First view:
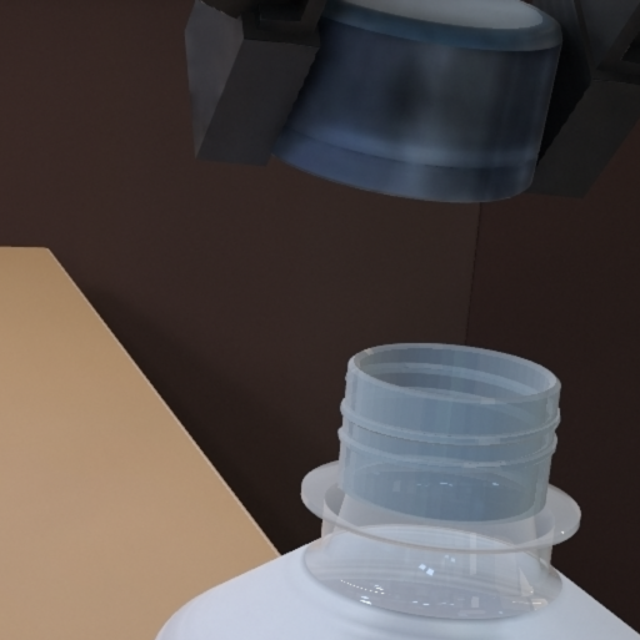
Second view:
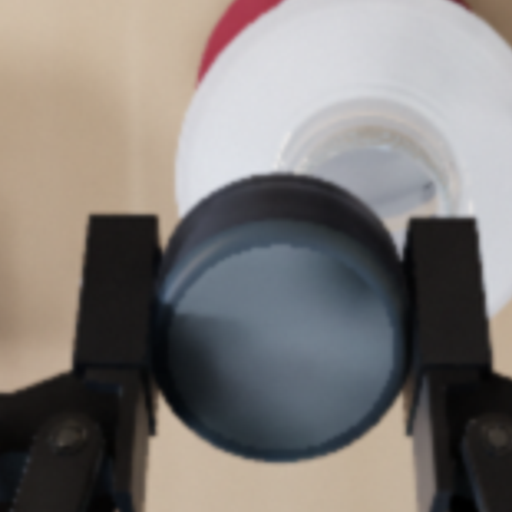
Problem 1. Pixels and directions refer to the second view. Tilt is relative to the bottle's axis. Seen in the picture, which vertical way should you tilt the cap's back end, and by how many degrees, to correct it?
Up, 8°

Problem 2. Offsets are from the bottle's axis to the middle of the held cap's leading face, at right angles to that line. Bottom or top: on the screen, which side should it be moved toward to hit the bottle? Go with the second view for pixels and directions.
top

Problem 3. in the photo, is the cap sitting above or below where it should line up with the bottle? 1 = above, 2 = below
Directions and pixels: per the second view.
2

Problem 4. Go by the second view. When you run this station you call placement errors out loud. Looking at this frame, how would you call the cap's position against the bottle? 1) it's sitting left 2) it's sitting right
1

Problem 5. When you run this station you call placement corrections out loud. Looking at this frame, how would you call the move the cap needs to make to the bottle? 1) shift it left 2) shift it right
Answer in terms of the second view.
2

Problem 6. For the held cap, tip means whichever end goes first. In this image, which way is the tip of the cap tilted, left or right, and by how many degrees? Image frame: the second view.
Left, 3 degrees

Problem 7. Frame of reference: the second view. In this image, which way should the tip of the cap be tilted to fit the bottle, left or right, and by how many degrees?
Right, 3 degrees
